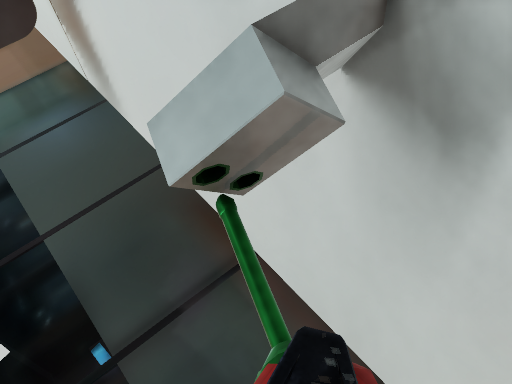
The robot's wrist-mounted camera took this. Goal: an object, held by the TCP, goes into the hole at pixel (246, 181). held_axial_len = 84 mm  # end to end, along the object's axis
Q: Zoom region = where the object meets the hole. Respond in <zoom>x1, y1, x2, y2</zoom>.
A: <zoom>140, 150, 290, 300</zoom>
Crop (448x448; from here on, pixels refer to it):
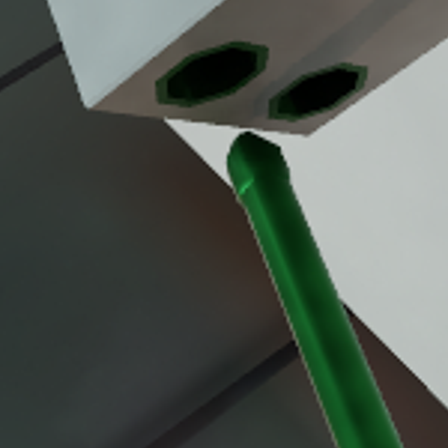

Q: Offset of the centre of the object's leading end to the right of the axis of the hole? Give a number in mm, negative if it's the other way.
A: -9

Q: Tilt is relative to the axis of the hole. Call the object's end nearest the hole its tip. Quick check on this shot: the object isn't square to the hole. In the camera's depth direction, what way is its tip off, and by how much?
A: Away from the camera, 22°

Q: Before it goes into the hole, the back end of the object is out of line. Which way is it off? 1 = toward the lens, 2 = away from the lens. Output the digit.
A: 1
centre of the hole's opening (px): (318,93)
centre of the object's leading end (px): (244,138)
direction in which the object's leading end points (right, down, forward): [-0.32, -0.66, 0.68]
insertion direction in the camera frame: [-0.37, -0.86, 0.35]
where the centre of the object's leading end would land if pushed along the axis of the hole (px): (238,124)
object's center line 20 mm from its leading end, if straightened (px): (310,304)
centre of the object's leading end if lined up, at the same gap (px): (324,107)
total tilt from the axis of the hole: 22°
